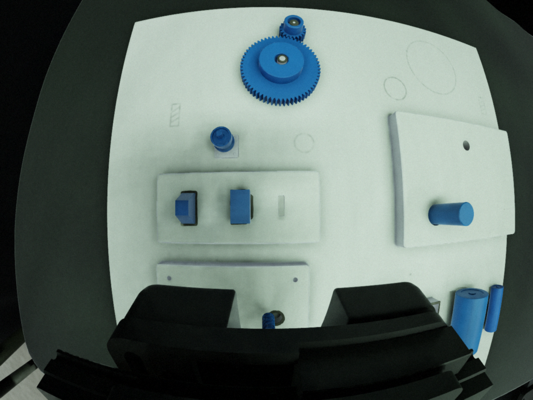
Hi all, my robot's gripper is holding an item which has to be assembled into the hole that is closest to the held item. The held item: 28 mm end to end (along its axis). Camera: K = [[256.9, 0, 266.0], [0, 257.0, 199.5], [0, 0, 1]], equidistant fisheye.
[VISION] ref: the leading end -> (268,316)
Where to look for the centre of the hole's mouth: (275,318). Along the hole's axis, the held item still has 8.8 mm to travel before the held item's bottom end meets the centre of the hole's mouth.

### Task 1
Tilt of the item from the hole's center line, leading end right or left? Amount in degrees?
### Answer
Right, 2°

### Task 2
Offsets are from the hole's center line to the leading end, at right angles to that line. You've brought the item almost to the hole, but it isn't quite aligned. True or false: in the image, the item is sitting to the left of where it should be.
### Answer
True

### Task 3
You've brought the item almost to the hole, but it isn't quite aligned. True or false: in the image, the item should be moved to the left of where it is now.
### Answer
False

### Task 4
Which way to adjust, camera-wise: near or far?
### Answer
Far.

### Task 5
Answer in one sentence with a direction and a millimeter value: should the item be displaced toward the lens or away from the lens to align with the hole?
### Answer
It should be displaced 5.4 mm away from the lens.

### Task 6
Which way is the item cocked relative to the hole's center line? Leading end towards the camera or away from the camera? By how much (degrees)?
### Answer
Towards, 13°

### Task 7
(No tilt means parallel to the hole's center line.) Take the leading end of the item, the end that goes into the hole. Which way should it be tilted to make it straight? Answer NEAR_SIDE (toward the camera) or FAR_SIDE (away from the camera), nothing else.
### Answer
FAR_SIDE

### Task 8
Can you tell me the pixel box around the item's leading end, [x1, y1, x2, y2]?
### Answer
[262, 312, 274, 321]

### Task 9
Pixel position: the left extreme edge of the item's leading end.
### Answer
(262,317)

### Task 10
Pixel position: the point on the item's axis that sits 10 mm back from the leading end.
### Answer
(268,325)

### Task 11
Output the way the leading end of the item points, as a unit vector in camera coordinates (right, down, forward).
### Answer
[0.00, -0.18, 0.98]

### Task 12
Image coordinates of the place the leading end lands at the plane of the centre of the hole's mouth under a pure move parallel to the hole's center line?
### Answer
(268,312)
